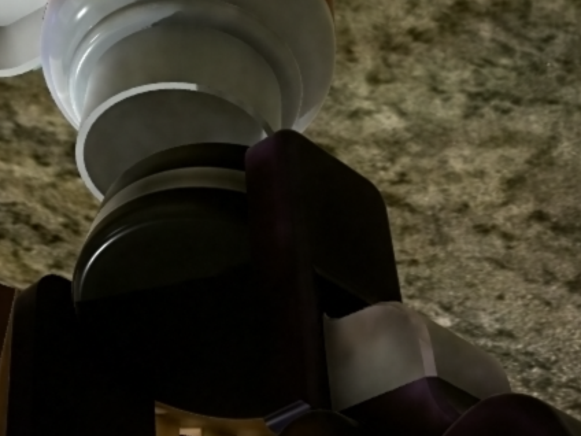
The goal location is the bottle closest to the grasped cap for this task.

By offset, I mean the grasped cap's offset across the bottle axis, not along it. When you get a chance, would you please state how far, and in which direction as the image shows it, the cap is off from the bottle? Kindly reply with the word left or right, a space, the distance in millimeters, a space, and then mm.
right 9 mm
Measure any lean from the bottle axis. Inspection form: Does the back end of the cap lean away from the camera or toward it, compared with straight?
The back end leans 6° toward the camera.
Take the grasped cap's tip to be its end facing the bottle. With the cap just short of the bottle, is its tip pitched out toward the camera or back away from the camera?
Back away from the camera
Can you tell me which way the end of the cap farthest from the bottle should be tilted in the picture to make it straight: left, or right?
Right
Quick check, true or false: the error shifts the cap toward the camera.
False
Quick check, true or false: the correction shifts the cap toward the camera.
True
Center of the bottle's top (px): (179, 160)
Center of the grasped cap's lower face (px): (231, 251)
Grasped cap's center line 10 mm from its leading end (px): (218, 301)
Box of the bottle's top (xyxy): [75, 83, 281, 230]
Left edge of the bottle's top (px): (74, 154)
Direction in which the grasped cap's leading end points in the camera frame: [0.17, -0.53, 0.83]
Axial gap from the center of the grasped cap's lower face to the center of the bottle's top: 15 mm
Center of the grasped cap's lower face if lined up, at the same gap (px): (172, 234)
